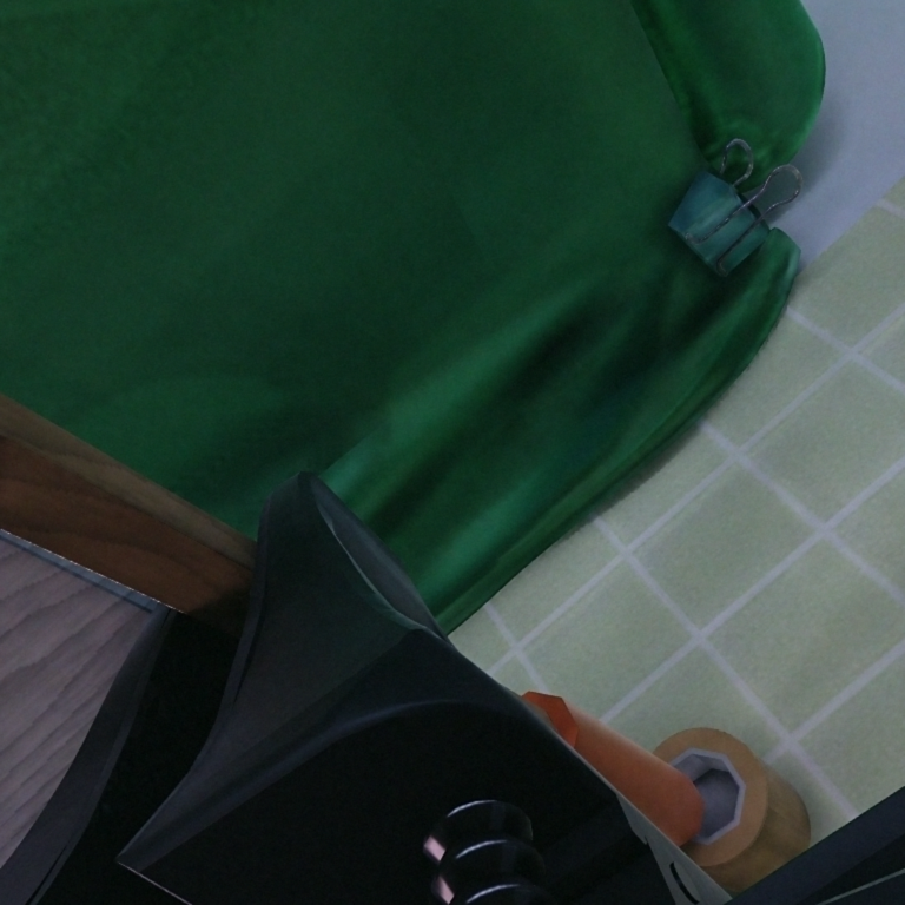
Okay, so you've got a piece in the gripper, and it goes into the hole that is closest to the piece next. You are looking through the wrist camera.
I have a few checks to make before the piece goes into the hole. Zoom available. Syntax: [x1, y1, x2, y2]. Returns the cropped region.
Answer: [600, 660, 840, 900]
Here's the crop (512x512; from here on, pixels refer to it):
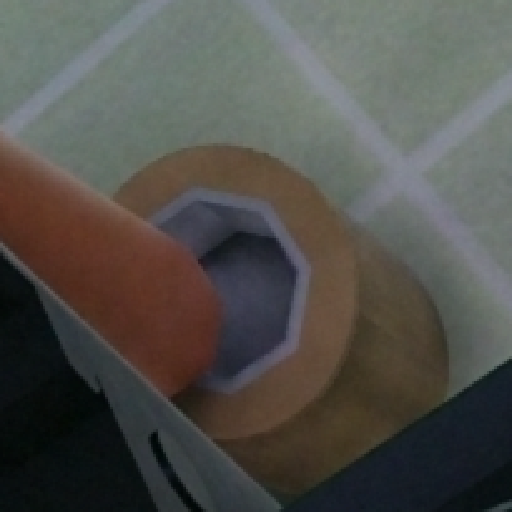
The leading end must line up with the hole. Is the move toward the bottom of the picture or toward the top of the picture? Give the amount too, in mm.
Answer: up, 3 mm
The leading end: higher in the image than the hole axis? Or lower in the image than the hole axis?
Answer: lower
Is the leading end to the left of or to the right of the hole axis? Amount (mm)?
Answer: left, 6 mm
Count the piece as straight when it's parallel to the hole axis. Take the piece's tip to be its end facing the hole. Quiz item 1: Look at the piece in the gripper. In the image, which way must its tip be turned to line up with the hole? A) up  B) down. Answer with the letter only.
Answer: B
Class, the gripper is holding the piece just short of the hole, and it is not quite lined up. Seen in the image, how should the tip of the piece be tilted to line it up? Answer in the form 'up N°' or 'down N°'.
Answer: down 4°
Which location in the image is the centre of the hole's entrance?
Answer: [211, 287]
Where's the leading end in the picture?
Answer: [148, 318]
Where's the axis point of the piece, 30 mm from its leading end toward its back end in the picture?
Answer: [49, 267]
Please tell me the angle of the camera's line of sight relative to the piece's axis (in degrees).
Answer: 20°
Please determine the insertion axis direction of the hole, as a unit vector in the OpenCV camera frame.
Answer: [0.54, 0.49, 0.69]
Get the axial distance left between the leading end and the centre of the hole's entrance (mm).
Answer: 4 mm
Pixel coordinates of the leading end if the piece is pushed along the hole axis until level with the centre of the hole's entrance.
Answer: [161, 326]
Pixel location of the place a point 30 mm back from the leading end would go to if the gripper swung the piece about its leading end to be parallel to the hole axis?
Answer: [32, 247]
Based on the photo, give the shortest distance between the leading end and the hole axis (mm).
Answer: 7 mm
